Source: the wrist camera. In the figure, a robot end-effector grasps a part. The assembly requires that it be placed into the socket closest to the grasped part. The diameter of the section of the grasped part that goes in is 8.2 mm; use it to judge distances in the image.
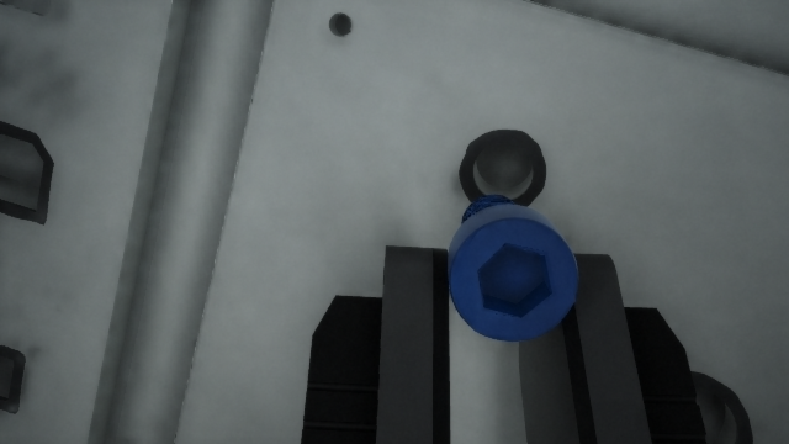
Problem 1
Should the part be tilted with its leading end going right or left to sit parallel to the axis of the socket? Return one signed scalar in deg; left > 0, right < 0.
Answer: -5
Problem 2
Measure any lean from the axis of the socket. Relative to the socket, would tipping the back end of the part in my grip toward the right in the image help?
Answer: No
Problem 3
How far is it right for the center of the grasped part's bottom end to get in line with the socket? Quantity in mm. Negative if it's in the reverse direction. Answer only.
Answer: +0.9
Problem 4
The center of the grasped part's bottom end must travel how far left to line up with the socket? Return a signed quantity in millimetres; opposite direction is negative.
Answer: -0.9
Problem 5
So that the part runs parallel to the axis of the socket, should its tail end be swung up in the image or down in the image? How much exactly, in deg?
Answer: down, 3°
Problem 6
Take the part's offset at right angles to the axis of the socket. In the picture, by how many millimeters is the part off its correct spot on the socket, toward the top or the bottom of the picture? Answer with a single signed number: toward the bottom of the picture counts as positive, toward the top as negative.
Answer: +4.3 mm
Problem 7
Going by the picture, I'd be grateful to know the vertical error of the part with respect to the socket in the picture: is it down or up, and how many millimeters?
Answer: Down, 4.3 mm
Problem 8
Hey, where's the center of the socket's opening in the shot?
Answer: (502, 172)
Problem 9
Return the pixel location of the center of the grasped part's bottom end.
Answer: (492, 224)
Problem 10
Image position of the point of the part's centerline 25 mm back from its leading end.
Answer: (507, 271)
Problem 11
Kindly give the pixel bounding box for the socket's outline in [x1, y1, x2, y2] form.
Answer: [473, 143, 533, 201]
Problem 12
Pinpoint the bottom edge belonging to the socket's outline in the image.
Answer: (502, 201)
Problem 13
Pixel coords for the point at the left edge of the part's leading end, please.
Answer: (461, 223)
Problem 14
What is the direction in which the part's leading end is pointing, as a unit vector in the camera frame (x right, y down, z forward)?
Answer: [0.05, -0.19, 0.98]
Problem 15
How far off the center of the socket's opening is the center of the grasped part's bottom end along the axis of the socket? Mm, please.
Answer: Can't tell exactly when looking along the axis: roughly 5 to 19 mm. A side view would help.
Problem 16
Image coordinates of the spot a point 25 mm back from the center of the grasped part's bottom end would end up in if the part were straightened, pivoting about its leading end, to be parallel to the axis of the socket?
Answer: (484, 281)
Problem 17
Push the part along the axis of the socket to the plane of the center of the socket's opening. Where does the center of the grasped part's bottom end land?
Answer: (495, 200)
